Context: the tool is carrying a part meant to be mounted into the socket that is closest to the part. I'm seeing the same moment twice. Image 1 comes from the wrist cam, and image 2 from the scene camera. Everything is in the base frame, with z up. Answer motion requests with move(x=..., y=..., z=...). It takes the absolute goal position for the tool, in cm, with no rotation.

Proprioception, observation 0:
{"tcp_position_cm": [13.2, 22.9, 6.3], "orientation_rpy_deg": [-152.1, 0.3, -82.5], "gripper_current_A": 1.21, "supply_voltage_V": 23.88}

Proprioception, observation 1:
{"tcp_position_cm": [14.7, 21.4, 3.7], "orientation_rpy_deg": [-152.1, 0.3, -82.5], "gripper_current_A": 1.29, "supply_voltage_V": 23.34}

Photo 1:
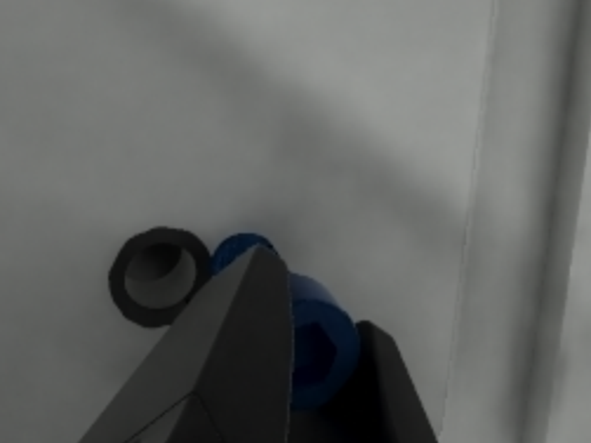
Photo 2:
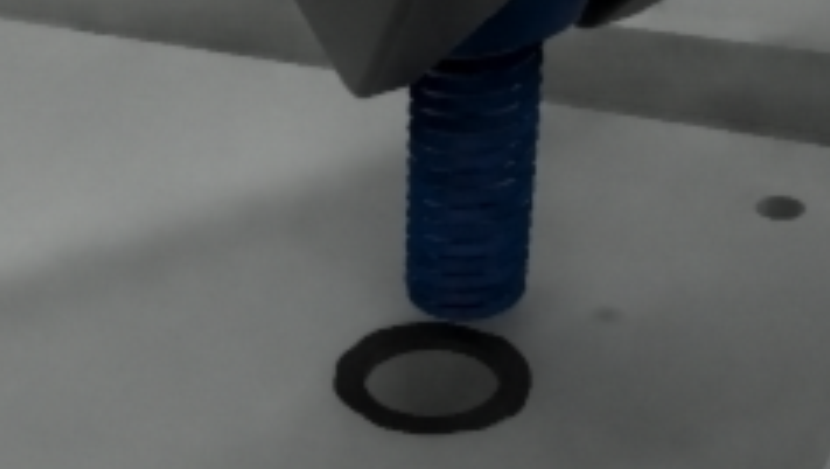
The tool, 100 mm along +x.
move(x=24.7, y=21.4, z=3.7)
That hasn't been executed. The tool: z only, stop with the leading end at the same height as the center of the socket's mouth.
move(x=14.7, y=21.4, z=3.7)
